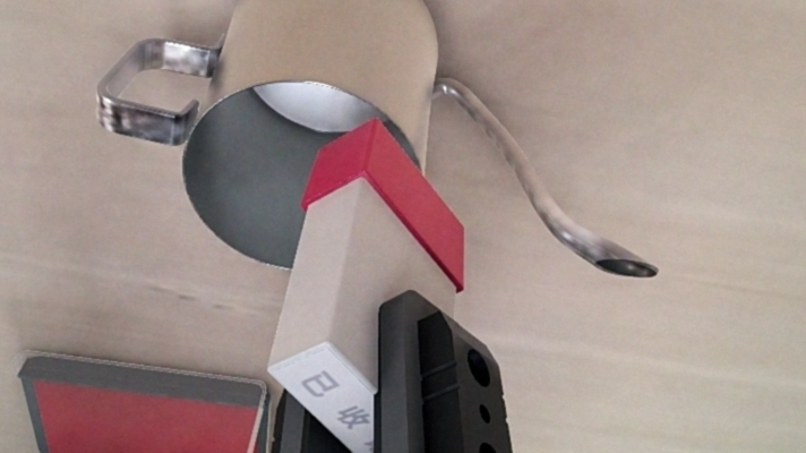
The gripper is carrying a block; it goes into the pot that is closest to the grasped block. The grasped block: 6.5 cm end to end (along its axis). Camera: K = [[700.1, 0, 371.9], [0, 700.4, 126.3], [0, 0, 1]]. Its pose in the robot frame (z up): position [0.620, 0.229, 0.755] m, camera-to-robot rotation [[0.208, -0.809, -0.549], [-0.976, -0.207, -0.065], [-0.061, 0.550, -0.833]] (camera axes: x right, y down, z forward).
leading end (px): x=392, y=189
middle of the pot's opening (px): x=302, y=185
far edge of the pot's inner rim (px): x=293, y=269
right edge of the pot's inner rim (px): x=419, y=202
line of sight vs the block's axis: 36°
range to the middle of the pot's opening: 18.5 cm
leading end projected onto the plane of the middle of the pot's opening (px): x=394, y=169
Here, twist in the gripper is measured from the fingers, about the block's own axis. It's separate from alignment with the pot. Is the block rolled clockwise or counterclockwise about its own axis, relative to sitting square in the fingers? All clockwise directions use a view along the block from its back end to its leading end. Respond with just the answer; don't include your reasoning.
clockwise
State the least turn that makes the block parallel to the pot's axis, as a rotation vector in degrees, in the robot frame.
[4, -2, 0]
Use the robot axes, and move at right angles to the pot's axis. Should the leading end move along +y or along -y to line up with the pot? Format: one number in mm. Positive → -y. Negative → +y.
-22
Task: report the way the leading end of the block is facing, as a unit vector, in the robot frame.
[-0.04, -0.06, -1.00]
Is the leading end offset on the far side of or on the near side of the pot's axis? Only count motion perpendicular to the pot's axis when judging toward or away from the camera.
near side
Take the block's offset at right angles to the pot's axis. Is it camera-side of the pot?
Yes.
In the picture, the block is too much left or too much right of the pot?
Too much right
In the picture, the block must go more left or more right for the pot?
More left
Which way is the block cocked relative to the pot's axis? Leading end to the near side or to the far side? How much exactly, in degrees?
2° to the far side
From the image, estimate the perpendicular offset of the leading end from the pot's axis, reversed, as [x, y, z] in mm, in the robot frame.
[-11.1, 22.2, 0.0]
